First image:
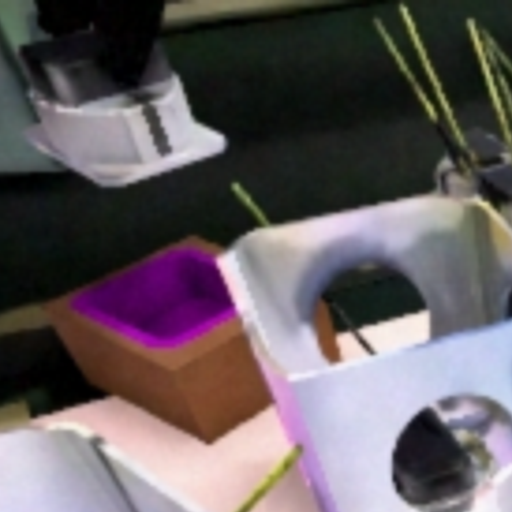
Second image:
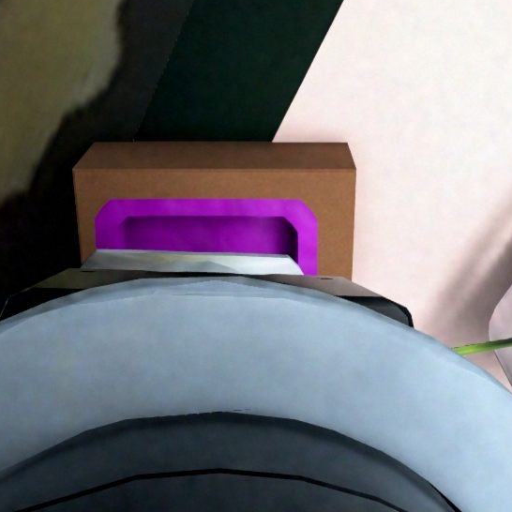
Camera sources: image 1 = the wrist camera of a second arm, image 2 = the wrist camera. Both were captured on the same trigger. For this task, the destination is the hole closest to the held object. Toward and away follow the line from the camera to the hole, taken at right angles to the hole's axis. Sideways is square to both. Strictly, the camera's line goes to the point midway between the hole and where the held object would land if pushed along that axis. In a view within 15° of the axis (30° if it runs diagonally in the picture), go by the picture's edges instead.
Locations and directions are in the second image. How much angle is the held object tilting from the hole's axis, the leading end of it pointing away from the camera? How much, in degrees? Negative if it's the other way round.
2

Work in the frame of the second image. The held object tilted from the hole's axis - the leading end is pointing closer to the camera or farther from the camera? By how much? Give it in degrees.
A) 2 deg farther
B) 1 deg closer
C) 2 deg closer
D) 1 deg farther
A

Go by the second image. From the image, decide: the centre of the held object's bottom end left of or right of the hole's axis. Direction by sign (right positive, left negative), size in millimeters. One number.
-2.1

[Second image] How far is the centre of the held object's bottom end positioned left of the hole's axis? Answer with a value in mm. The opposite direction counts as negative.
2.1

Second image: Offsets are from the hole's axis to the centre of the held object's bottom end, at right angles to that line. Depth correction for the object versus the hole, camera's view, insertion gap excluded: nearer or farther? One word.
farther

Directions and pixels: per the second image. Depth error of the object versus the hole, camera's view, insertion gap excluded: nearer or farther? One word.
nearer

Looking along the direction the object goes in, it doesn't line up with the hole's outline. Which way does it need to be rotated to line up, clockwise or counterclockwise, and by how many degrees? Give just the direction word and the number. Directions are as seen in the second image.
counterclockwise 4

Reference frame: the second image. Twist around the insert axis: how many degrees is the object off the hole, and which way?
4°, clockwise

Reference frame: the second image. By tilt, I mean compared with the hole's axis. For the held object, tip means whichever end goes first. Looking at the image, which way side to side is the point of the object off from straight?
Left

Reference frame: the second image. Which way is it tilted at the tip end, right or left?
left
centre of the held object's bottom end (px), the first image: (130, 147)
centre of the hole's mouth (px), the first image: (175, 295)
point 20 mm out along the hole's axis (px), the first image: (147, 236)
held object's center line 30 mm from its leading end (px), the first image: (81, 25)
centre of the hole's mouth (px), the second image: (208, 294)
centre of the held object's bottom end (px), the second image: (190, 343)
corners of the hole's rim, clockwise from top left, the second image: (112, 215), (299, 215), (297, 367), (124, 367)
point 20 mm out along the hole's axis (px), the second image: (202, 326)
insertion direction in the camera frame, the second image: [0.01, -0.37, 0.93]
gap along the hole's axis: 44.0 mm
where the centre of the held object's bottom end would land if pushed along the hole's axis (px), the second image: (205, 268)
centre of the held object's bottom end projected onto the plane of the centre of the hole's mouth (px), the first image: (191, 286)

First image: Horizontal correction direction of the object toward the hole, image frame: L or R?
L

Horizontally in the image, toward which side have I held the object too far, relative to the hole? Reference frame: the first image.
The right.
